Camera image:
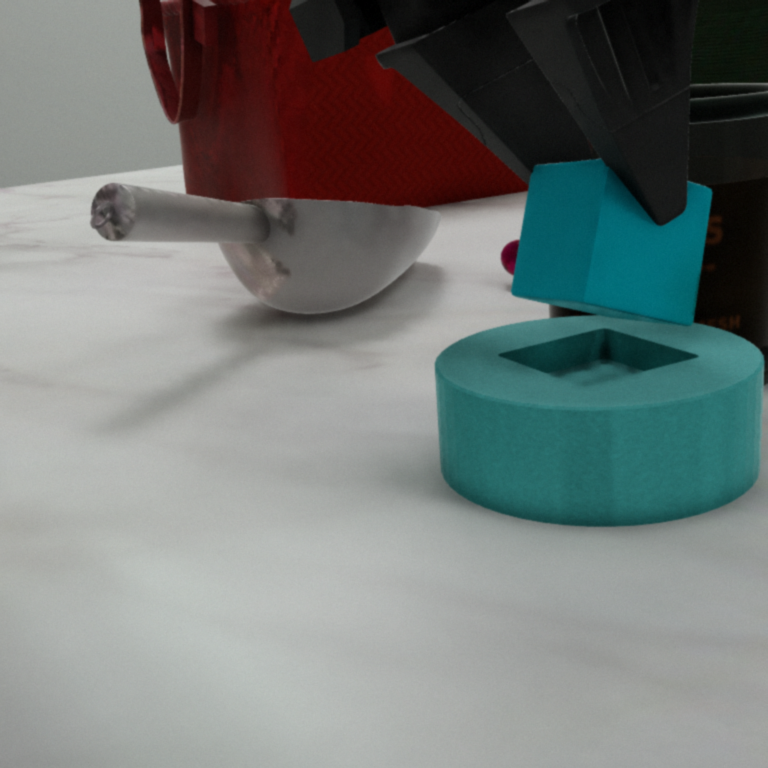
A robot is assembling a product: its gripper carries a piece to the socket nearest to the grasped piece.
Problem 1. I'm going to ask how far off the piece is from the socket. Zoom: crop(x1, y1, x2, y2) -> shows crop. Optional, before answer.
crop(368, 130, 768, 530)
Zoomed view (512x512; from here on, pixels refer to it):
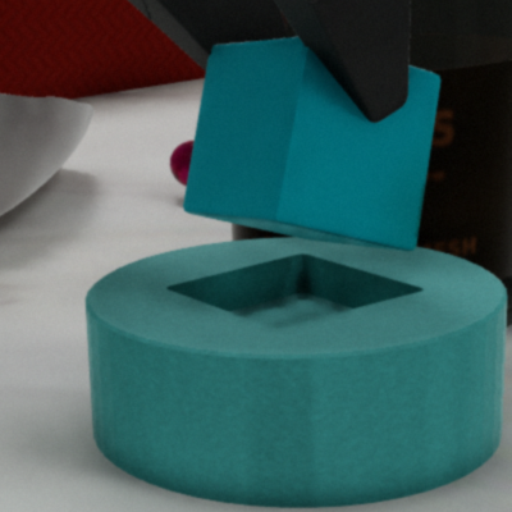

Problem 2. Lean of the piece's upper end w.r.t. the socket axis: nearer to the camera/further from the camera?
Further

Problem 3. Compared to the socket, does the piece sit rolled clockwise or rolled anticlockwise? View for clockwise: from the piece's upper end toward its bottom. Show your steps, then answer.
Across its bottom, its midline runs from [222, 216] to [360, 246]
Matched to the socket, that would run from [225, 216] to [356, 246]
So it's rolled about 4° clockwise
Answer: Clockwise

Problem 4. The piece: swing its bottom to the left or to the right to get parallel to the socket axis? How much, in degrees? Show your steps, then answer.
Bottom at [293, 231]
30 mm back along its center line: [319, 100]
If it were straight, that would be at [291, 99]
The difference has a component of 28.1 px to the right
At about 4.59 px/mm, that's 28.1 / 4.59 = 6.1 mm
Its upper end leans asin(6.1 / 30) = 12° that way, so its bottom points to the left
Answer: 12 degrees right
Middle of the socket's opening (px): [289, 287]
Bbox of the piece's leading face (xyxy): [176, 211, 418, 253]
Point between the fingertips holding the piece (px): [323, 116]
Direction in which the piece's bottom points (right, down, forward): [-0.19, 0.98, 0.05]
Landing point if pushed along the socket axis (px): [294, 287]
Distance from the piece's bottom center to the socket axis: 1.0 mm
